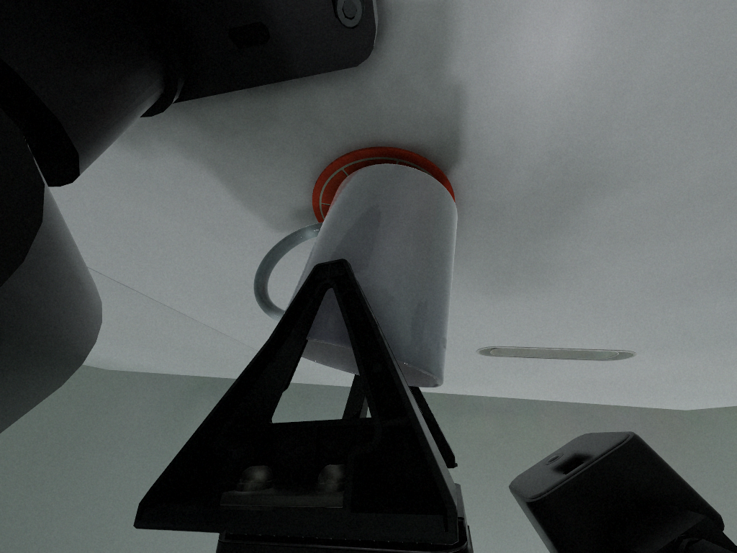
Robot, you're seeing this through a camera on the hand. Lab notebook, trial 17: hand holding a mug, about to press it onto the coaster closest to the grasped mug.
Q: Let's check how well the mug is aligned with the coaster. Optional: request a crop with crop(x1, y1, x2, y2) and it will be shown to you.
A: crop(170, 0, 630, 460)
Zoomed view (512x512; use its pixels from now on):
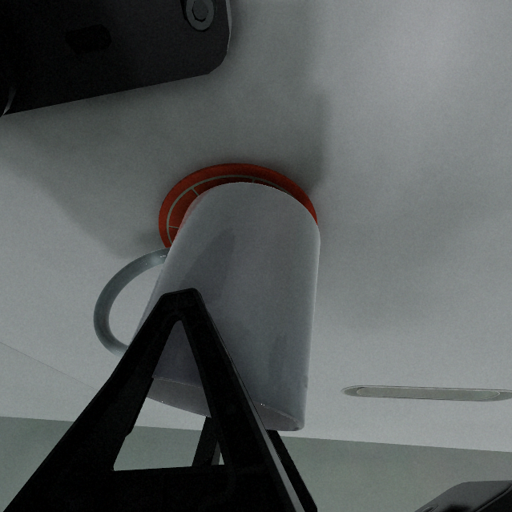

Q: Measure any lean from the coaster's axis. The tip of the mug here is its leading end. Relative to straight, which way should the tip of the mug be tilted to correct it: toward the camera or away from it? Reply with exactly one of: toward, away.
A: away

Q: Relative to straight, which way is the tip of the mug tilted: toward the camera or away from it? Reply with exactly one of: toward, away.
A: toward

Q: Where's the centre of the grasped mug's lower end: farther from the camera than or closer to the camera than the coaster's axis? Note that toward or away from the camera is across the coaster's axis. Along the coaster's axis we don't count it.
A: Closer

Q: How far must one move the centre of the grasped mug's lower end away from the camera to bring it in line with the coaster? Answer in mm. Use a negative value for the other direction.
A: +11.4

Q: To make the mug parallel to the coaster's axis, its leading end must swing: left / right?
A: Left
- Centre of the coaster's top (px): (236, 239)
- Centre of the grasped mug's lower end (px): (249, 238)
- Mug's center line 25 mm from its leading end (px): (241, 272)
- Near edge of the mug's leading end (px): (254, 181)
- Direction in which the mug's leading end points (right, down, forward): [0.24, -0.86, 0.45]
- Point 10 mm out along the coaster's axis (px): (235, 250)
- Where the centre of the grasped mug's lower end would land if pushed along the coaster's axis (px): (250, 226)
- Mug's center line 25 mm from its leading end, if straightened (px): (248, 272)
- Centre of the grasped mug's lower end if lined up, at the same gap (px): (235, 250)
